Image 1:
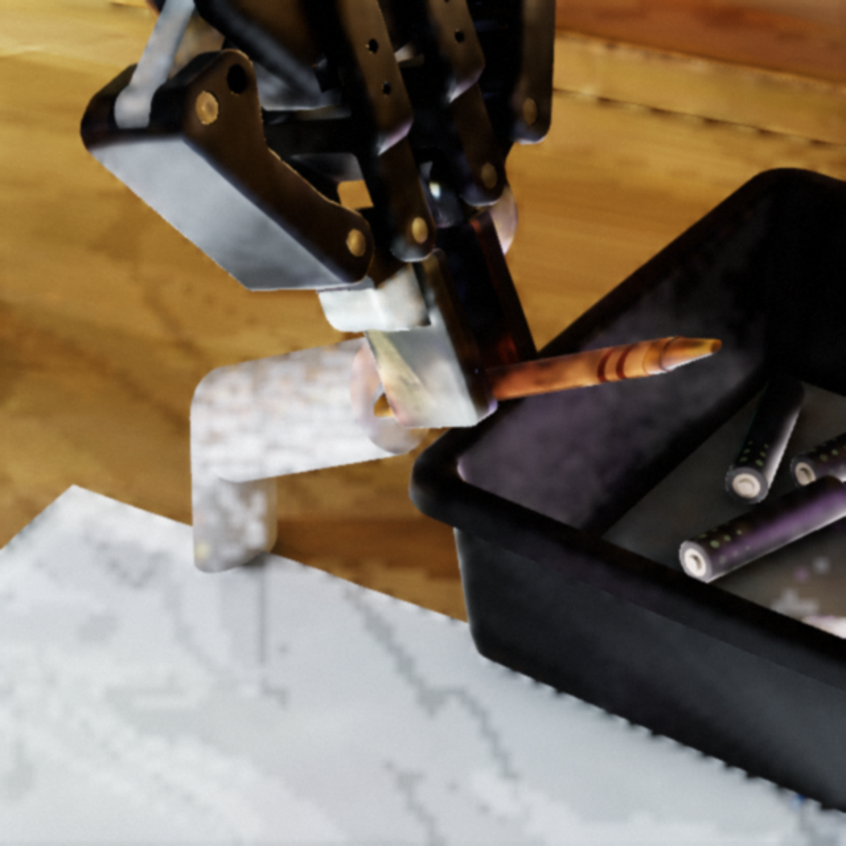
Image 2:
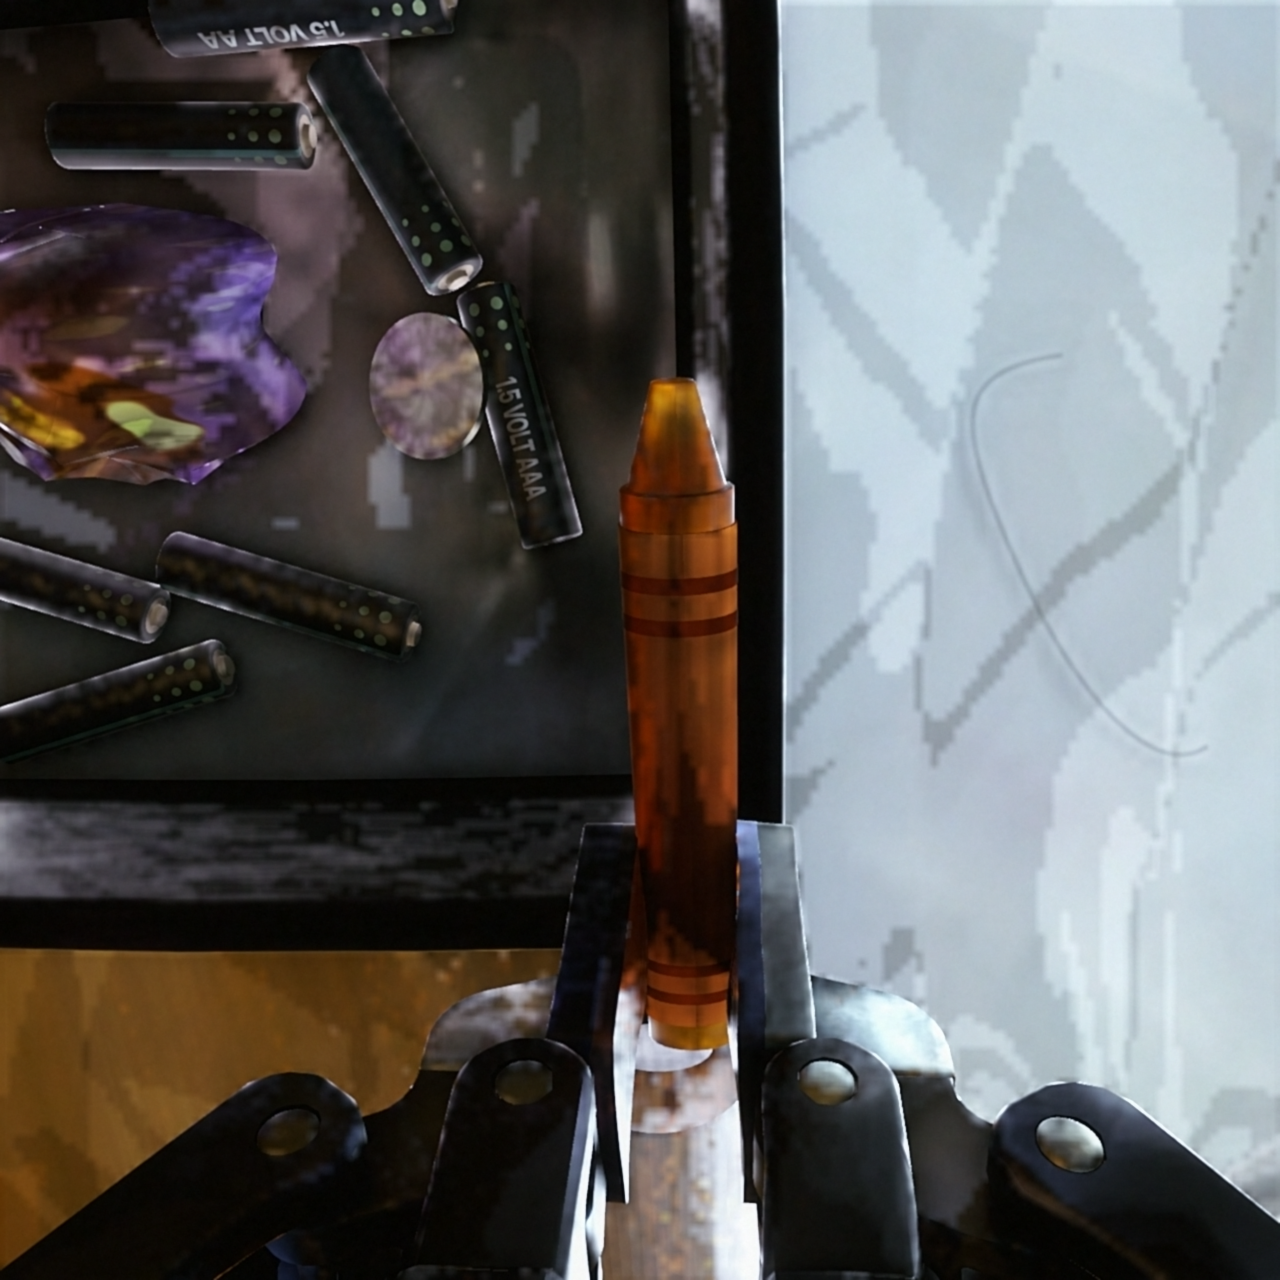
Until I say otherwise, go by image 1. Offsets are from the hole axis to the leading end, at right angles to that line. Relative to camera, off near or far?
Near
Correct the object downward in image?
No
